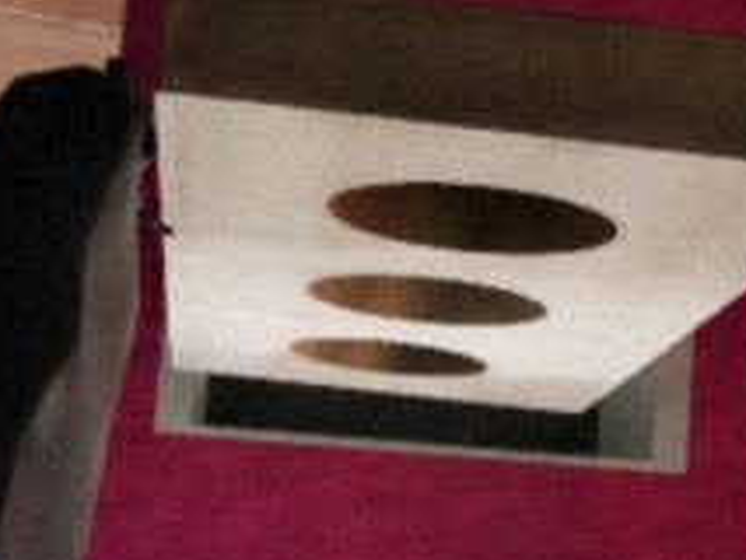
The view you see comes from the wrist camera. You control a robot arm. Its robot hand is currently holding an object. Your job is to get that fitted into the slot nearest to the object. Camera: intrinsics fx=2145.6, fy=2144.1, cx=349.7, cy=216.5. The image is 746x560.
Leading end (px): [379, 355]
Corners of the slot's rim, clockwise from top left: [201, 295], [659, 333], [651, 461], [189, 424]
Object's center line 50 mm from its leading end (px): [469, 187]
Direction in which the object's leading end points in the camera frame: [-0.07, 0.22, 0.97]
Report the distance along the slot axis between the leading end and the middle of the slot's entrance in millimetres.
Hard to tell when looking along the axis: probably 0 to 10 mm. A side view would settle it.
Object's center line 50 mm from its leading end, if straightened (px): [432, 275]
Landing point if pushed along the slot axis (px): [378, 357]
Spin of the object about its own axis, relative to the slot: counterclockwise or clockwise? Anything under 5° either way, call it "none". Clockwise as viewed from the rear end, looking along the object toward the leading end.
none
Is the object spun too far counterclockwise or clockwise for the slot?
Clockwise
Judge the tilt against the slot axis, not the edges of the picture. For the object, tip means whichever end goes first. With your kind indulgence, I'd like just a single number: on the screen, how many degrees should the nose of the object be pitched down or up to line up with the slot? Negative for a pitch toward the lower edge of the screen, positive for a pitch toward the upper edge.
+5°
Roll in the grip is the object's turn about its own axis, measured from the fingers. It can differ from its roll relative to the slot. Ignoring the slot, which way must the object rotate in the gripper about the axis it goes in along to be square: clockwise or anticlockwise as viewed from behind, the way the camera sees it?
anticlockwise
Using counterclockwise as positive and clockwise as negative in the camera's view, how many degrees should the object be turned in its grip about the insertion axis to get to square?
+2°
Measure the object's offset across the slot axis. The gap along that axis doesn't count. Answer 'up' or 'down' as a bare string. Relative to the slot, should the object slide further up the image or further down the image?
down
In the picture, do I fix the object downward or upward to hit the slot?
Fix it downward in the picture.
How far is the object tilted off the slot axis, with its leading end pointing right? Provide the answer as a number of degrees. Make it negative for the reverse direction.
-2
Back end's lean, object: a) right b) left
a
